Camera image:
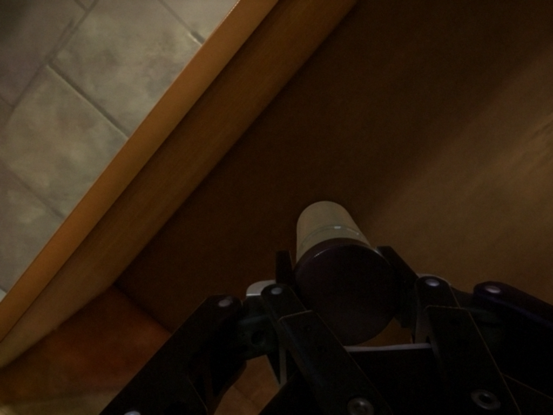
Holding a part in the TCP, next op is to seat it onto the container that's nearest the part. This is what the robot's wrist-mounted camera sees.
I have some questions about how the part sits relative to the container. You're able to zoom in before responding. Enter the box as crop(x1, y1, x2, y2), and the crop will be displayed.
crop(280, 210, 460, 390)
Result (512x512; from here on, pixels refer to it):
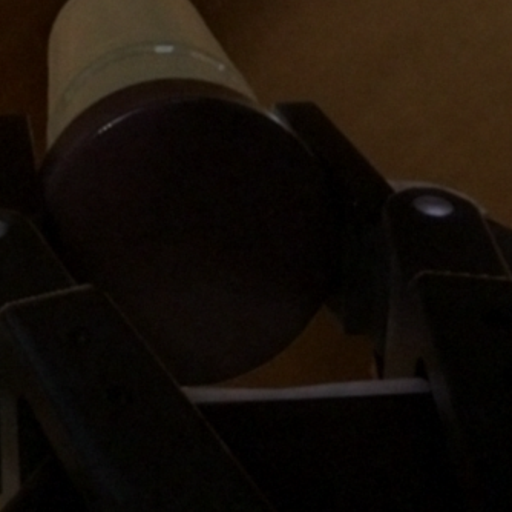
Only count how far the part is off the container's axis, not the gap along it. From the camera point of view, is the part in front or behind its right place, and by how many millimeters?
In front, 1.8 mm
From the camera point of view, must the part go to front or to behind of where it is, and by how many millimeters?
To behind, 1.8 mm
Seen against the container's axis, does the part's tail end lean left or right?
right
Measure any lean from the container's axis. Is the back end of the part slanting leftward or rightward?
It slants rightward.
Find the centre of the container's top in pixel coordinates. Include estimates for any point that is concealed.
[163, 171]
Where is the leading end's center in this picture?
[171, 215]
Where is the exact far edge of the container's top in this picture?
[191, 269]
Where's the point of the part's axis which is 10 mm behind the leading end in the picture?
[185, 242]
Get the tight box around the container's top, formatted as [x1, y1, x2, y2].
[54, 66, 274, 272]
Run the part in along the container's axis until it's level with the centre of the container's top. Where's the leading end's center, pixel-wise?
[157, 163]
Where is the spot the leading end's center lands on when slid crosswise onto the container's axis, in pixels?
[178, 225]
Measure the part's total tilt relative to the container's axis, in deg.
5°
